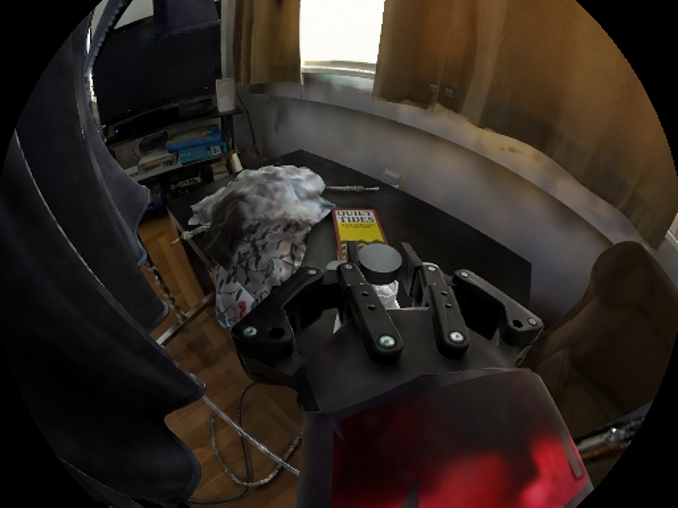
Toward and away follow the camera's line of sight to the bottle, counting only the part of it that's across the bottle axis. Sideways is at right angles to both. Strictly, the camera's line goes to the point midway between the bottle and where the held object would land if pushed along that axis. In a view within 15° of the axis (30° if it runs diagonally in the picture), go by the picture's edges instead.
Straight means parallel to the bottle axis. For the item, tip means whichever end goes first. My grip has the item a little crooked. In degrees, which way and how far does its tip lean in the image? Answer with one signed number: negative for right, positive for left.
-5°

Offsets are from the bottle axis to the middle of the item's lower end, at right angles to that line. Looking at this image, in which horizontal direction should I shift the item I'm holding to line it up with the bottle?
To the right.

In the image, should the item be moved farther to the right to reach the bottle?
Yes
